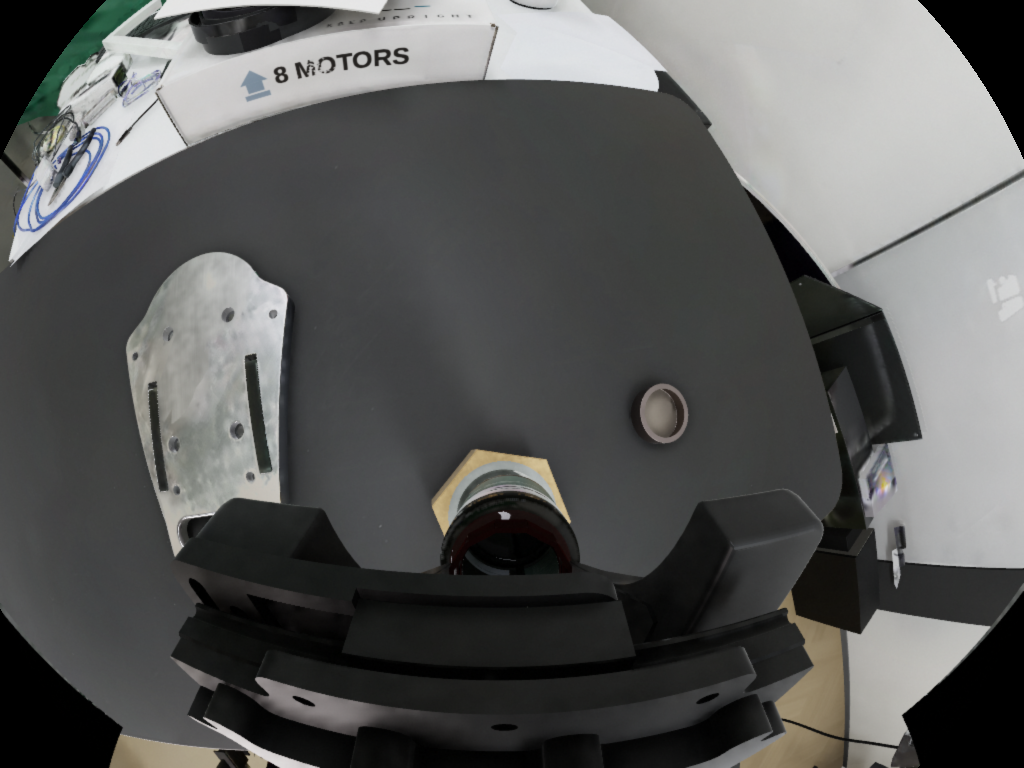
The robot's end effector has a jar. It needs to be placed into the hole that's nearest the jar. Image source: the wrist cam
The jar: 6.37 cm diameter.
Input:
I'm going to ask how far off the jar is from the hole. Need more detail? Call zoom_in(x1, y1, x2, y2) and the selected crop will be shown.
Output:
zoom_in(420, 430, 640, 650)
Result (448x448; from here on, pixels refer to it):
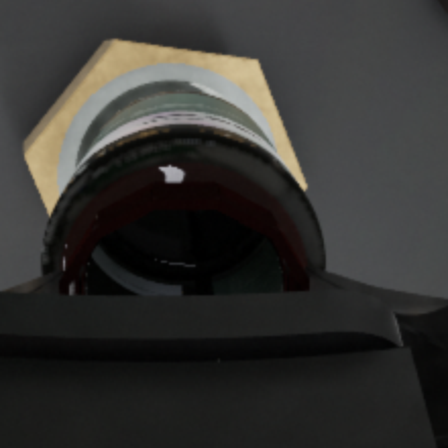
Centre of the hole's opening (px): [170, 174]
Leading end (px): [181, 183]
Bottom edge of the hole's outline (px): [171, 265]
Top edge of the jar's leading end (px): [181, 94]
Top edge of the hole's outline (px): [170, 80]
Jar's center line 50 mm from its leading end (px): [182, 226]
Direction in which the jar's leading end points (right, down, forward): [-0.01, 0.12, 0.99]
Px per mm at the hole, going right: 2.8
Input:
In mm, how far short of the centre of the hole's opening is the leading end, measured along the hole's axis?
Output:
Hard to tell when looking along the axis: roughly 10 to 40 mm. A look from the side would help.
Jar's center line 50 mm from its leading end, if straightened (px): [219, 214]
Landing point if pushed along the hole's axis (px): [167, 173]
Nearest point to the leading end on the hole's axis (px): [184, 185]
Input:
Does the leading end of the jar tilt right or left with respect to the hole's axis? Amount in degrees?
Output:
Right, 11°
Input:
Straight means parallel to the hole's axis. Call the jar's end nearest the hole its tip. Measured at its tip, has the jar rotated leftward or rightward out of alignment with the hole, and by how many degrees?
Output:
Rightward, 11°
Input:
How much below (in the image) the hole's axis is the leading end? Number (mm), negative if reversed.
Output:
-0.6
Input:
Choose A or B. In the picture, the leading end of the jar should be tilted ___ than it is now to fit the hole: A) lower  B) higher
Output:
A
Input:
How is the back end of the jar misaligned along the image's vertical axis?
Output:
Tilted down
